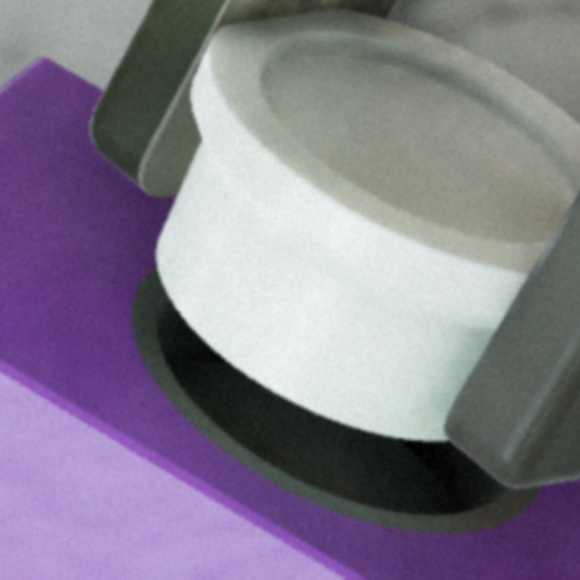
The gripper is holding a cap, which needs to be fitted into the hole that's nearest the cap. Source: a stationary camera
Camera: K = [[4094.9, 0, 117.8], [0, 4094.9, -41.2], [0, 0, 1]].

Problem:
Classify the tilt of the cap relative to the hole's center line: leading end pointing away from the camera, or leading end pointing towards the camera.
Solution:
Towards
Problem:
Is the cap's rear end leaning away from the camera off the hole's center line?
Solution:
Yes
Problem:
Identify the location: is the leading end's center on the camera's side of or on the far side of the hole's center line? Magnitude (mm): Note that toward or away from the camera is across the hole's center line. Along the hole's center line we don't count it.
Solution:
Camera's side, 4.9 mm
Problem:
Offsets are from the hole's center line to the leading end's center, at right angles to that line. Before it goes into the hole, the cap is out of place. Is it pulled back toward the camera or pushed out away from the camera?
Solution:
Pulled back
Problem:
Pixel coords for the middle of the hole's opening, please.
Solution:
(340, 383)
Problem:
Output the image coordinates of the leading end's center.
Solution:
(336, 320)
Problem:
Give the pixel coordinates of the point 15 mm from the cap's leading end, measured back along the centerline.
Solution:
(416, 154)
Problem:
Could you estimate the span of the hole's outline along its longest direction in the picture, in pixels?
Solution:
395 px
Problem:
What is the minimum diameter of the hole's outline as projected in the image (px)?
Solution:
199 px
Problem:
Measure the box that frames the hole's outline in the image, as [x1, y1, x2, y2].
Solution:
[156, 261, 520, 514]
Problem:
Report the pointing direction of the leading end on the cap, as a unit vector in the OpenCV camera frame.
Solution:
[-0.37, 0.84, 0.41]
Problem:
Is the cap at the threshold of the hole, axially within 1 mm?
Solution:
No
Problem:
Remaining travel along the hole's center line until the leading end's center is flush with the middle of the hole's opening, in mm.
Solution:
7.5 mm
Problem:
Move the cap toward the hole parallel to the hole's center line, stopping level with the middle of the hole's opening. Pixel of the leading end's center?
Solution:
(297, 399)
